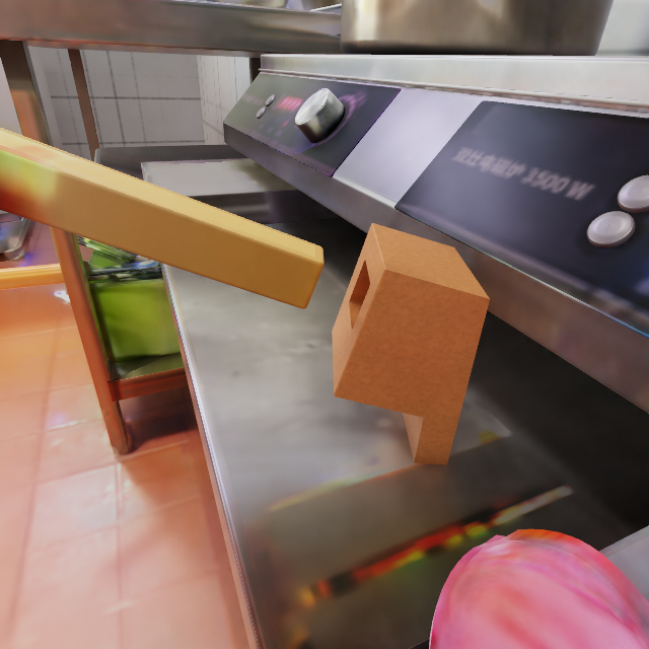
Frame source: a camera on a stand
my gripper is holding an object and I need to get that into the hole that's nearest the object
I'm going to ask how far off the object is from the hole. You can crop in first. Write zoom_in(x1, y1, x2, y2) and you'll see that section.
zoom_in(130, 80, 470, 420)
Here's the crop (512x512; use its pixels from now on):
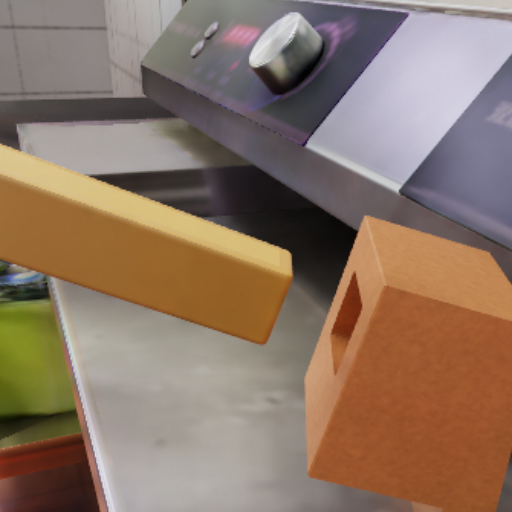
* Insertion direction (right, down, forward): [0.96, 0.25, 0.15]
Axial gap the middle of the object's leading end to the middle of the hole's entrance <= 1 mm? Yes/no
No
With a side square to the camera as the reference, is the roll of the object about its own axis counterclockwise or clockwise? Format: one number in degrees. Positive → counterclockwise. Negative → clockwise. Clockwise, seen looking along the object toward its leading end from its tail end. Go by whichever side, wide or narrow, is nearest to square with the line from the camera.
-19
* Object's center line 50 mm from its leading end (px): (114, 240)
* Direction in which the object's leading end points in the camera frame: [0.93, 0.31, 0.19]
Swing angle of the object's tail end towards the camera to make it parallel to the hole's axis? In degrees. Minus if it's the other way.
-2
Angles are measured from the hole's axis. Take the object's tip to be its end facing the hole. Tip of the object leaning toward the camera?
No
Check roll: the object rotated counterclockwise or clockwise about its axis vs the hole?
Counterclockwise
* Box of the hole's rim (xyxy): [330, 268, 362, 378]
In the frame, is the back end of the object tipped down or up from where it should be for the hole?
up
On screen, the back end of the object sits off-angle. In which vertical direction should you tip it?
Down
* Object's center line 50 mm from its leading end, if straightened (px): (112, 252)
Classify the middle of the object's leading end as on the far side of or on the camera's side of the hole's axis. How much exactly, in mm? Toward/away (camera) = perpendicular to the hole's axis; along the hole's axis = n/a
Hard to tell from this view: somewhere between 3.0 mm to the camera's side and 7.0 mm to the far side. A closer look or another angle would help.
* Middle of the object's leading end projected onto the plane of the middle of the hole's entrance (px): (346, 316)
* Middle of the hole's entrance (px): (345, 322)
